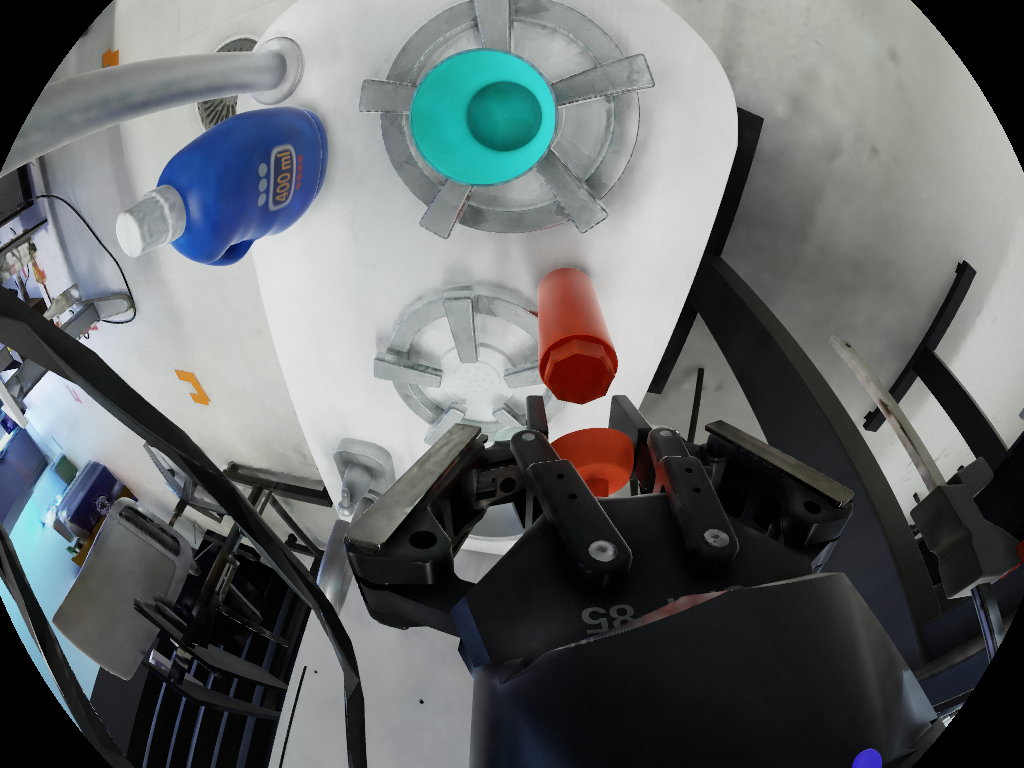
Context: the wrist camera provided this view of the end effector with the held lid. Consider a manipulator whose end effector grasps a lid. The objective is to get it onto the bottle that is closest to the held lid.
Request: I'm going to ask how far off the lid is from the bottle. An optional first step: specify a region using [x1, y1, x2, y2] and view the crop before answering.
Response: [470, 300, 710, 540]
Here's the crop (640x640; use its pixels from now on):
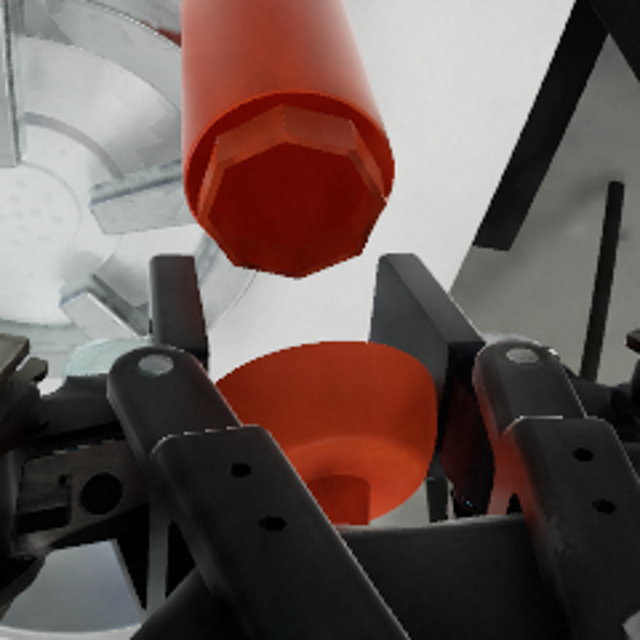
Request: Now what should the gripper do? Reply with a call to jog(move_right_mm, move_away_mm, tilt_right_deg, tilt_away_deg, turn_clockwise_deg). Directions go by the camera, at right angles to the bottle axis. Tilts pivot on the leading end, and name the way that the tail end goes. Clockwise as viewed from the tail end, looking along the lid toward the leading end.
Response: jog(-1.4, -12.6, -5, -7, 0)
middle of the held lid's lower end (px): (313, 412)
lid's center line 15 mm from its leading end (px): (327, 505)
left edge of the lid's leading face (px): (190, 428)
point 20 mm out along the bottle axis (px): (297, 301)
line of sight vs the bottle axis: 39.6°
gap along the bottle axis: 30 mm
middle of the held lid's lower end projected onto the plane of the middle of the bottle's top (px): (304, 269)
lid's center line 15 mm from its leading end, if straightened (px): (317, 499)
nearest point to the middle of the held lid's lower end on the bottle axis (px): (300, 354)
